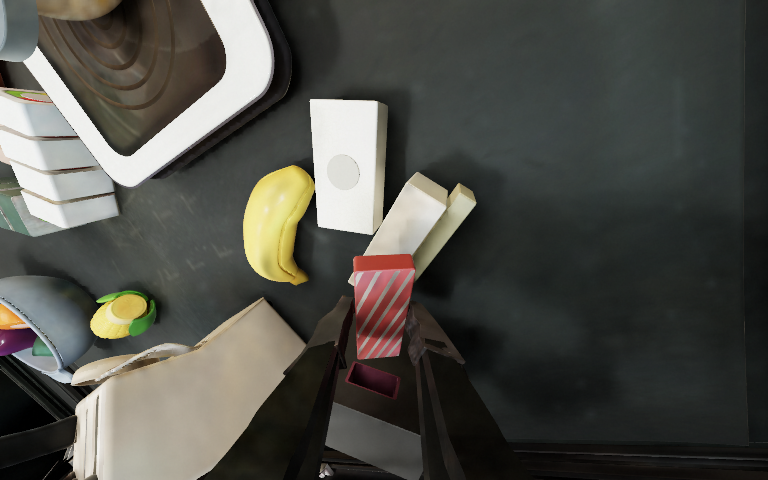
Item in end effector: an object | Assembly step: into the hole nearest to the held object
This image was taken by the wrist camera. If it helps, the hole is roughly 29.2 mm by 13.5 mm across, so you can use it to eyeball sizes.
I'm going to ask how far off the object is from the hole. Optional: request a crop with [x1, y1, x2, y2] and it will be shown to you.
[240, 180, 470, 410]
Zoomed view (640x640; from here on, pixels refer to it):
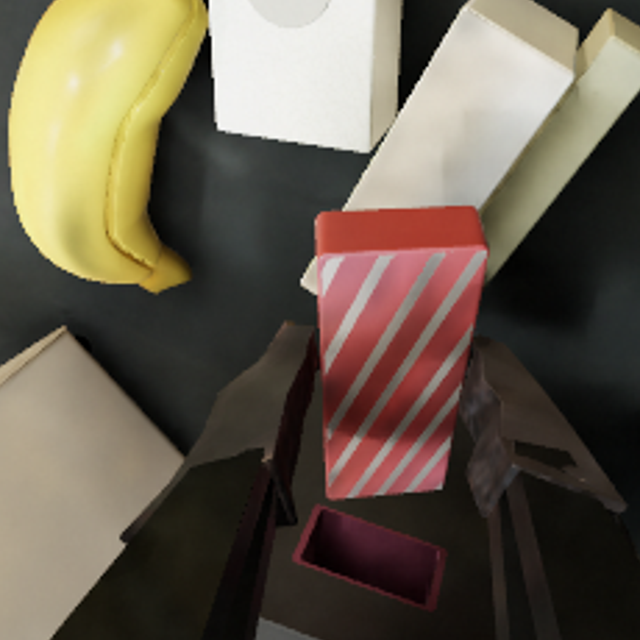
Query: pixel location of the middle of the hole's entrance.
(371, 554)
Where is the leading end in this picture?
(383, 474)
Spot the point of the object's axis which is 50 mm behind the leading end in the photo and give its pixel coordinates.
(394, 333)
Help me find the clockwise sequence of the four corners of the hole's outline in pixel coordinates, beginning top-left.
(321, 508), (440, 550), (427, 606), (299, 559)
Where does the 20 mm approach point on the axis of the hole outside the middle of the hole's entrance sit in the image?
(384, 494)
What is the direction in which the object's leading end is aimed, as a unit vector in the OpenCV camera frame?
[-0.05, 0.77, 0.64]
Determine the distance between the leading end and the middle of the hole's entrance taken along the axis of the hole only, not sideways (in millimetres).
20.9 mm
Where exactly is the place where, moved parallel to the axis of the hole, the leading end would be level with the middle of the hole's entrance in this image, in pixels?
(370, 536)
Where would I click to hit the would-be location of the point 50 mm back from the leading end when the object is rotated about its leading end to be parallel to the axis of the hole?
(423, 287)
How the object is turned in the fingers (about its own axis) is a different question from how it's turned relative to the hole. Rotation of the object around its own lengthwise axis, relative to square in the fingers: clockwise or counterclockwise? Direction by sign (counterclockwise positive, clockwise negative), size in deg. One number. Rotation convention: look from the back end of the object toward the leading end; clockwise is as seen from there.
+8
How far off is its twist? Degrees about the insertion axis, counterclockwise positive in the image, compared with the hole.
+23
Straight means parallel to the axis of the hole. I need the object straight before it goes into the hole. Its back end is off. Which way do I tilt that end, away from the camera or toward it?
Away from the camera.
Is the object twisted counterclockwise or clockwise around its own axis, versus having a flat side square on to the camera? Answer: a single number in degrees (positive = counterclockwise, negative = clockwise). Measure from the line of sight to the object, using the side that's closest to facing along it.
+10
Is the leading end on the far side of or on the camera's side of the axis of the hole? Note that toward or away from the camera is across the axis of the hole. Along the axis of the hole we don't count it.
far side
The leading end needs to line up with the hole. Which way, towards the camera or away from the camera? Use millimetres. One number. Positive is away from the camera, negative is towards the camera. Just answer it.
-4.2
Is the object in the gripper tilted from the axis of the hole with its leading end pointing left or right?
right
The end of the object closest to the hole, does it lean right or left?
It leans right.
